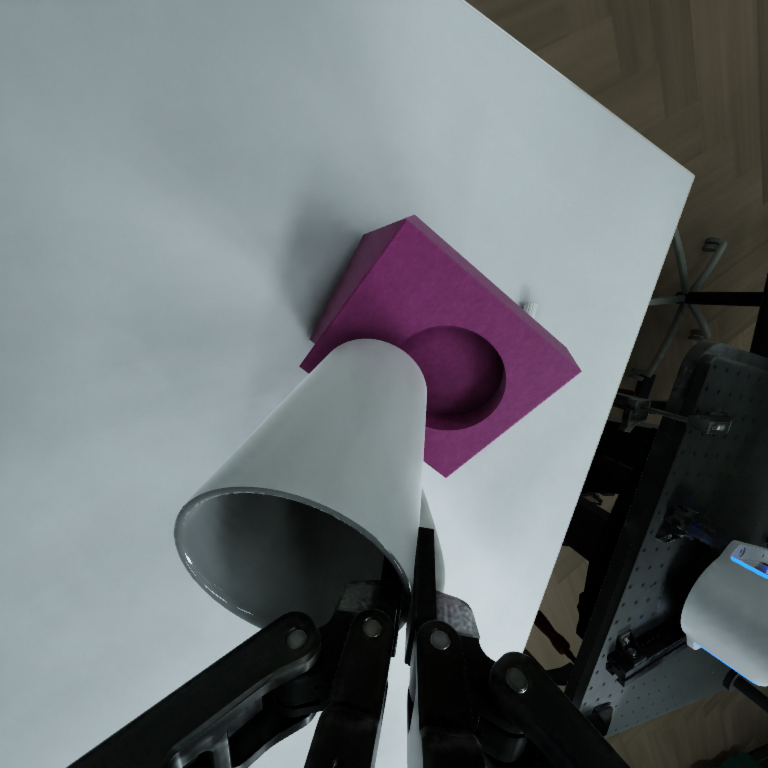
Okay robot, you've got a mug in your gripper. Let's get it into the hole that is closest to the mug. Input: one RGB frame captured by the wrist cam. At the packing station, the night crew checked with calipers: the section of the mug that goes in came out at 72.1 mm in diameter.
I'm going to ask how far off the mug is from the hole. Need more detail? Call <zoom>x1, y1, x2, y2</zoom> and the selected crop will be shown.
<zoom>120, 300, 560, 740</zoom>
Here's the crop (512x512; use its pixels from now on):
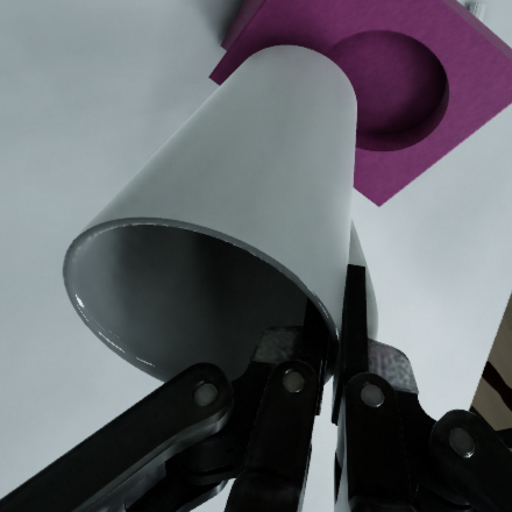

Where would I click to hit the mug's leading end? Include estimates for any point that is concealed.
(293, 104)

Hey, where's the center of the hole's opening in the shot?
(378, 95)

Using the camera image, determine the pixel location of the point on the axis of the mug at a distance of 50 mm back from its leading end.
(268, 160)

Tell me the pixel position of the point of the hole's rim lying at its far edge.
(358, 148)

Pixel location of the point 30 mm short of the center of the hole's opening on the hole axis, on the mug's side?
(374, 122)

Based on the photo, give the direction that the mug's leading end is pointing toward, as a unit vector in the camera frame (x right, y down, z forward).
[0.20, -0.49, 0.85]

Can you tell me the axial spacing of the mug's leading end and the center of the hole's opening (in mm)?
10.3 mm

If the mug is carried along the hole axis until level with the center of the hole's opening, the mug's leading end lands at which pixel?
(297, 95)

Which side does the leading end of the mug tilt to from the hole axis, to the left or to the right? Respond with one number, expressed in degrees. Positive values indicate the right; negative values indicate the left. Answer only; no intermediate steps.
-1

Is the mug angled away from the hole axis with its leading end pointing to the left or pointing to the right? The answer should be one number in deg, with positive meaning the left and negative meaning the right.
1

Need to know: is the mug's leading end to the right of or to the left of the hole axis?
left

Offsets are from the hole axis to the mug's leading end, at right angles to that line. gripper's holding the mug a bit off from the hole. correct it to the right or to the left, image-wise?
to the right

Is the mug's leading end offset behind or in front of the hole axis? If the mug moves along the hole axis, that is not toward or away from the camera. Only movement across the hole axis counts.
behind

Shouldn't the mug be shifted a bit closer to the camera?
Yes

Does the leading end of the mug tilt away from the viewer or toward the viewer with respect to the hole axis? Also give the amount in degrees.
toward, 2°
